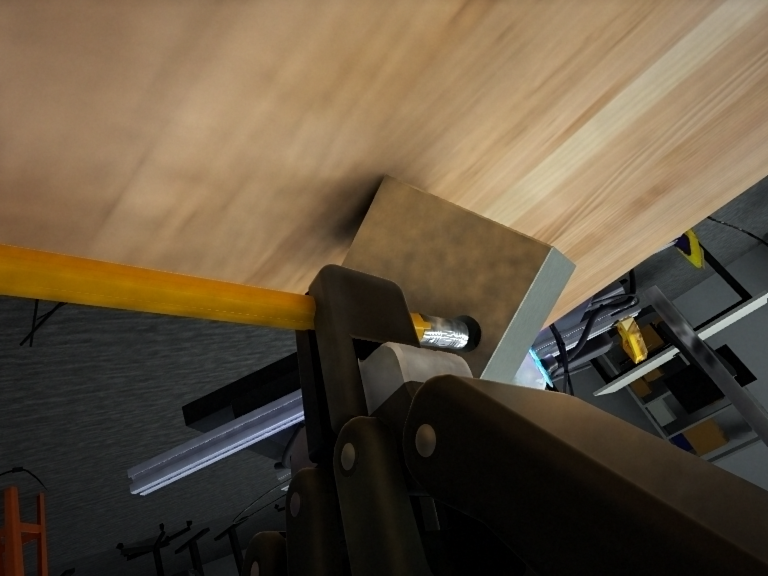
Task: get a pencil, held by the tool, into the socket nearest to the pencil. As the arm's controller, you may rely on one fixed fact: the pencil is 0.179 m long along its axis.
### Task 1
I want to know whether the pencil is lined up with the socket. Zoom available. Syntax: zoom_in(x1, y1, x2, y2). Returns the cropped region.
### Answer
zoom_in(390, 280, 520, 410)
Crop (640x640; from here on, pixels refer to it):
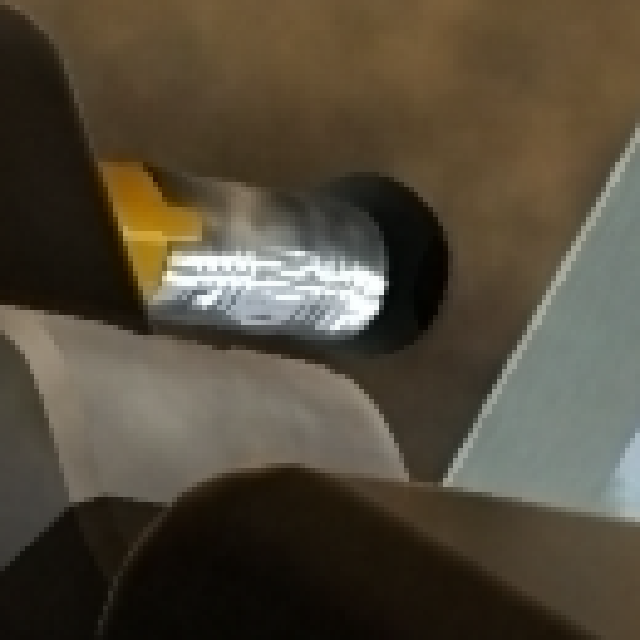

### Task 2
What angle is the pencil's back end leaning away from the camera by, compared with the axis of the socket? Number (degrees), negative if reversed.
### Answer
19

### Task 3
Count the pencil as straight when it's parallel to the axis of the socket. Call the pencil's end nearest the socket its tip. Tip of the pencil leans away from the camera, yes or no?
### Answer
No

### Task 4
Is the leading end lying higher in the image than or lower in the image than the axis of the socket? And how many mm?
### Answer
Lower, 1 mm

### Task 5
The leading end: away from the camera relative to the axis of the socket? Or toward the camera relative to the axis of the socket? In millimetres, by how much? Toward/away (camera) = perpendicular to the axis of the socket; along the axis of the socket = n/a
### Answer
Toward, 1 mm

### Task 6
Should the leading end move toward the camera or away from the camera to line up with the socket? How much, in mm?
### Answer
Away, 1 mm
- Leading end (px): (339, 272)
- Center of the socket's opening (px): (360, 265)
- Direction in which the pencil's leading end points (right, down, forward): [0.80, 0.16, 0.58]
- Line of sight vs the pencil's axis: 45°
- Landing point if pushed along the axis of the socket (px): (367, 277)
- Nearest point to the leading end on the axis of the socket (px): (332, 260)
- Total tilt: 19°
